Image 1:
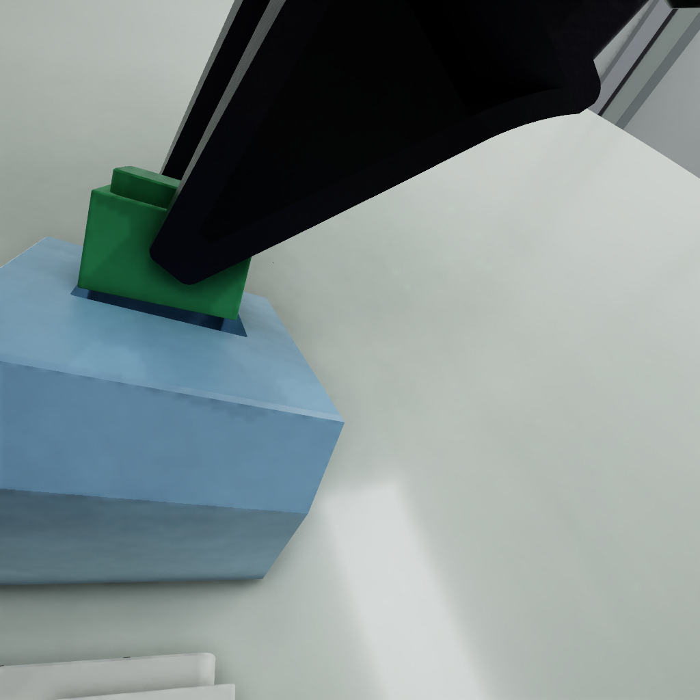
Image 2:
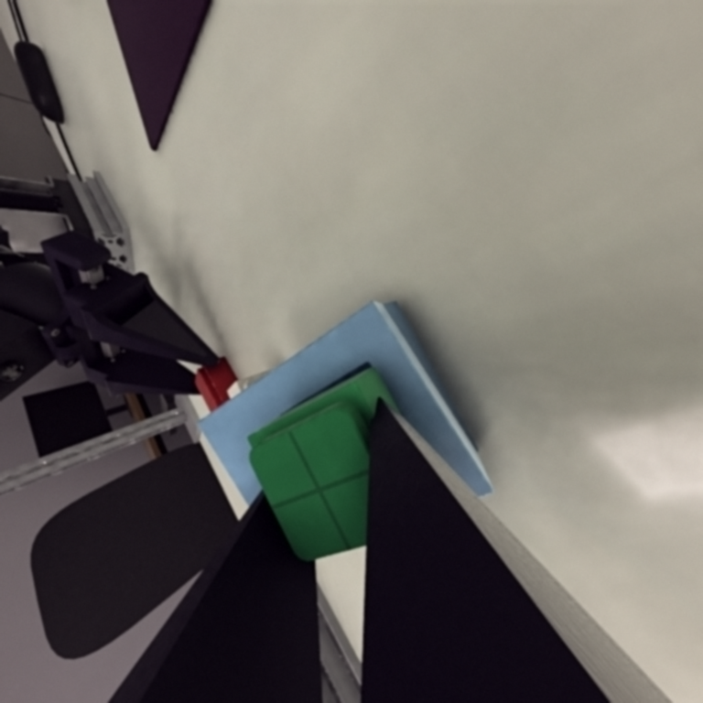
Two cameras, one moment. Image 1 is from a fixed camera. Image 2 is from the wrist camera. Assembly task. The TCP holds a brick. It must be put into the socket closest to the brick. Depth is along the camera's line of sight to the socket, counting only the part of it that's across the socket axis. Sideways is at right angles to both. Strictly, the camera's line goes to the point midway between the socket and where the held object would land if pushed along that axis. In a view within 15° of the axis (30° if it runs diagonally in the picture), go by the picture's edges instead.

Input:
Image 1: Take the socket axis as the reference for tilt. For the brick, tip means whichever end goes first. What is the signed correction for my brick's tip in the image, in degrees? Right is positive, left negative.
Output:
-3°

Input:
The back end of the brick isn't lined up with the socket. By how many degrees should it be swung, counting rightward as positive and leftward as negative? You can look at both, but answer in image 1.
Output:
+3°

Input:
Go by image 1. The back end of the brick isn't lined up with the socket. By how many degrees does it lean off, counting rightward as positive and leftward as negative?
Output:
-3°

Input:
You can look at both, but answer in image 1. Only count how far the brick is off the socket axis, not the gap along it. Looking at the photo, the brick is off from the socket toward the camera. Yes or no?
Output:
No

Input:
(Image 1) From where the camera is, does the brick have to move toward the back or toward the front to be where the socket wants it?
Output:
front

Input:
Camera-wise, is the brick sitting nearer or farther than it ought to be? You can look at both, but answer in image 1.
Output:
farther
